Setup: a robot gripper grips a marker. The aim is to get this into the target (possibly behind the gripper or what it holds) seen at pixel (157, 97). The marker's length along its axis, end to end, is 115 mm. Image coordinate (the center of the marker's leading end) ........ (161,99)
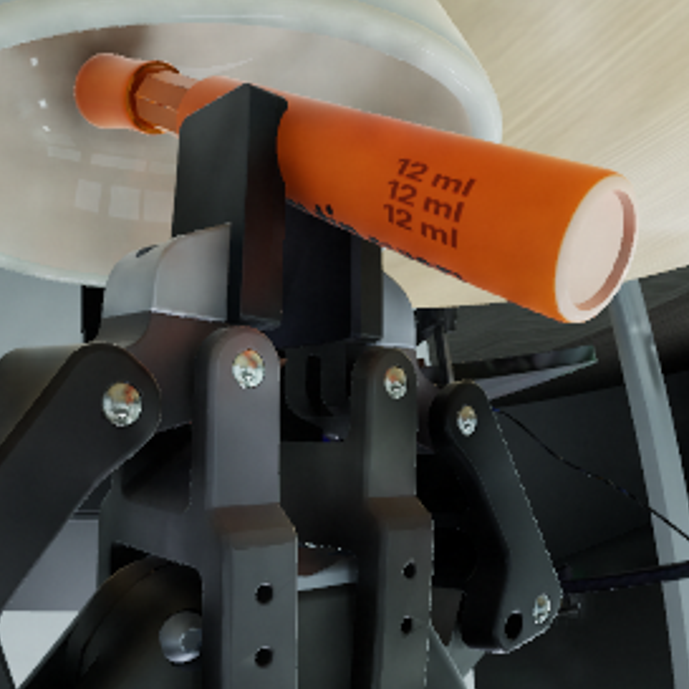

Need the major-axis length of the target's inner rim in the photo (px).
63

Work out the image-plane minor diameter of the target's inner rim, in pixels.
54

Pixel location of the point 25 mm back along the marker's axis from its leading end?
(211,118)

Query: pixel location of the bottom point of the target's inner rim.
(152,129)

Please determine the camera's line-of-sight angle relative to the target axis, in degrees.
30.8

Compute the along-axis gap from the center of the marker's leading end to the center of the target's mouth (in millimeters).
1.8

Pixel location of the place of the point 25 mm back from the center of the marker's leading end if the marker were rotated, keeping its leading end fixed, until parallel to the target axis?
(223,107)

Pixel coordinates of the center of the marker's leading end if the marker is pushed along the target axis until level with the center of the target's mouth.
(157,98)

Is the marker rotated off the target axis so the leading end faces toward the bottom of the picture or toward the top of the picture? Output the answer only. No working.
Up

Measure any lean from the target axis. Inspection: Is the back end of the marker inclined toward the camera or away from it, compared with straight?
The back end is inclined 5.8° toward the camera.

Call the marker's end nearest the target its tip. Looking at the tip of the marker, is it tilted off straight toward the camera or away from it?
Away
